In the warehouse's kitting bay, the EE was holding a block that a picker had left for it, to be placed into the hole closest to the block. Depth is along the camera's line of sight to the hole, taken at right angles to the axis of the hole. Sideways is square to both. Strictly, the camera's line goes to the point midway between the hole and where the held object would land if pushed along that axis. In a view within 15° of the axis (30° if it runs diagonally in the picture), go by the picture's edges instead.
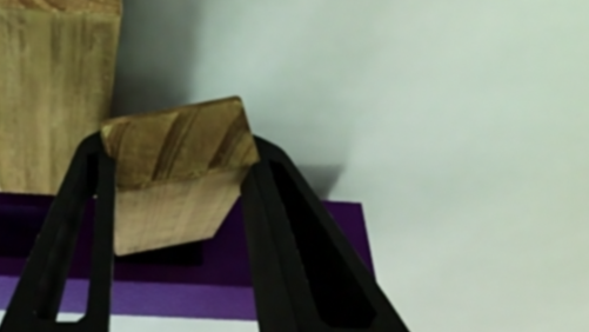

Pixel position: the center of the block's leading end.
[158, 222]
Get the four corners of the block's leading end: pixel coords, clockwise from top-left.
[104, 206], [200, 188], [214, 238], [115, 257]
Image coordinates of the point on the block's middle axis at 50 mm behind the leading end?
[175, 159]
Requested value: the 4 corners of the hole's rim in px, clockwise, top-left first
[103, 210], [200, 215], [203, 266], [101, 261]
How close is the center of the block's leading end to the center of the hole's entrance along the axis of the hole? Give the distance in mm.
5.4 mm
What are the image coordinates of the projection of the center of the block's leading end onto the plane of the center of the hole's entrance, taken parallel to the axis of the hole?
[155, 229]
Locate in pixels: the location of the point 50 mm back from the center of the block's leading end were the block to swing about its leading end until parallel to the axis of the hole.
[197, 130]
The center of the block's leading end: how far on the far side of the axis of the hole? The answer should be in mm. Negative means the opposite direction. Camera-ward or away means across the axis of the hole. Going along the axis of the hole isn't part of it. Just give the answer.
3.1
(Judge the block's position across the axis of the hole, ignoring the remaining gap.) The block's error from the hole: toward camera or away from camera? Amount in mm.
Away from camera, 3.1 mm.
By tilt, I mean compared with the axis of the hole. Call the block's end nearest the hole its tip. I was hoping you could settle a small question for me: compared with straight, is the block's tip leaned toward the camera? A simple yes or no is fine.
No
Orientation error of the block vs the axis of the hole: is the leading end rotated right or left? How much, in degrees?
Right, 2°
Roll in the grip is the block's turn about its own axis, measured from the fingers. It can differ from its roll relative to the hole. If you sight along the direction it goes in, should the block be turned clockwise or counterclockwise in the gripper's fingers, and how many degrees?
Clockwise, 13 degrees
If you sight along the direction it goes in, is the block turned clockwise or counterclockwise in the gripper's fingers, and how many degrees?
Counterclockwise, 13 degrees
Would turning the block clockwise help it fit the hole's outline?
Yes.
